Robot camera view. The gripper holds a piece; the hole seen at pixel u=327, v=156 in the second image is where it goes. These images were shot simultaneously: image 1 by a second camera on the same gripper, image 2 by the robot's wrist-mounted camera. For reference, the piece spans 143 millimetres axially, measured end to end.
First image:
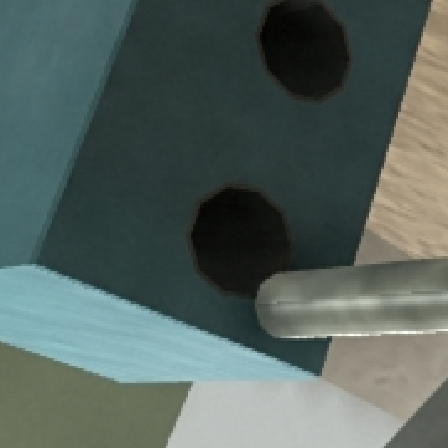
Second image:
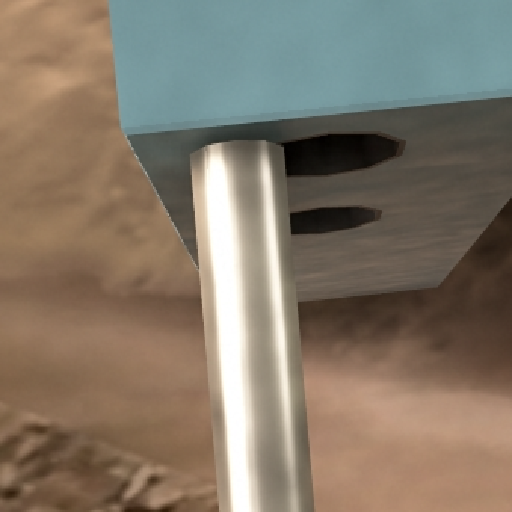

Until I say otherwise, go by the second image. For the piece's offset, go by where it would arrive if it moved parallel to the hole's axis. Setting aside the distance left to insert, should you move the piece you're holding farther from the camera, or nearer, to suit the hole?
Farther
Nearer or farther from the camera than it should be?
nearer
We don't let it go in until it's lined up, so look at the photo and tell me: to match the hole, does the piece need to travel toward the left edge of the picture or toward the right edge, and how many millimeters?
Toward the right edge, 8.4 mm
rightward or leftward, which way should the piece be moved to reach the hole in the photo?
rightward
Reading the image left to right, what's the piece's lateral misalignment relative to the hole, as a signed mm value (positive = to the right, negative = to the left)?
-8.4 mm
